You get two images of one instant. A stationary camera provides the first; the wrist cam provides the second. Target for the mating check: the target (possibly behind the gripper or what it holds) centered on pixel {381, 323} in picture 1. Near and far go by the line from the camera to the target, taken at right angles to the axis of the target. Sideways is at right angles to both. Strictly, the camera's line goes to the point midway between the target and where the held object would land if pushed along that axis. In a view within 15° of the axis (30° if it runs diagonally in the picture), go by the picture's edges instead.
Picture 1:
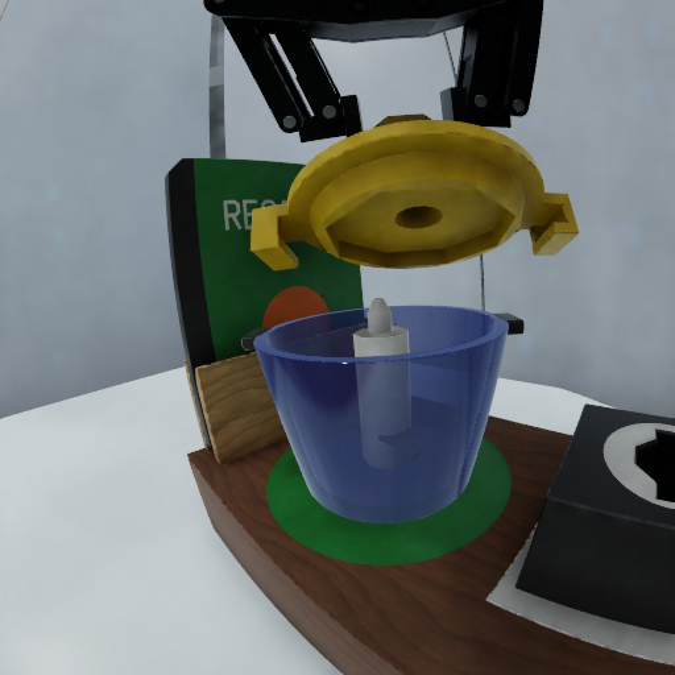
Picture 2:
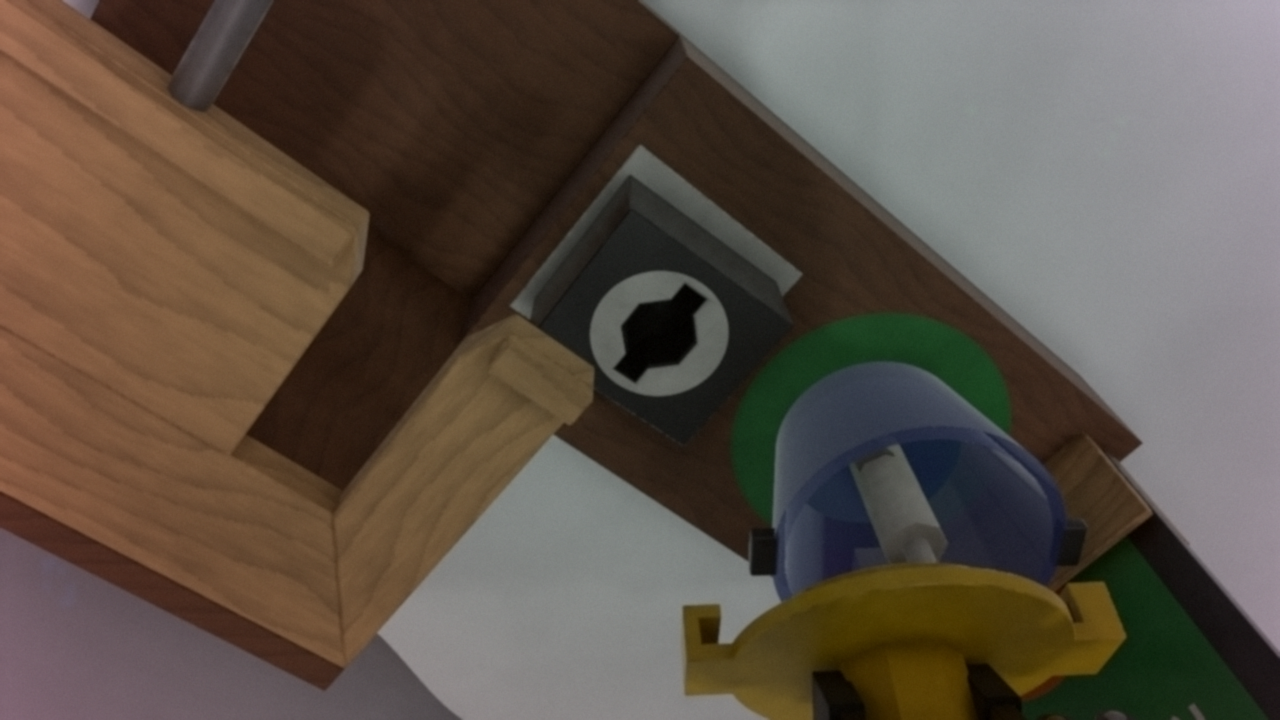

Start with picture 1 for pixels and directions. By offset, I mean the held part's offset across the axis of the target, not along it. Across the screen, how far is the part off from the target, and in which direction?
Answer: 12.5 mm to the right

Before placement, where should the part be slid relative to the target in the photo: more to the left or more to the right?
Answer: It should be slid more to the left.

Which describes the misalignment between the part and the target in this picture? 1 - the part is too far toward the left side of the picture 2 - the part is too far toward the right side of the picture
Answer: 2

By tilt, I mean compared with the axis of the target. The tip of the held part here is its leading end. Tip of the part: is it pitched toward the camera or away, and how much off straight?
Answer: Toward, 21°

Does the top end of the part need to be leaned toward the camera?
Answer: Yes
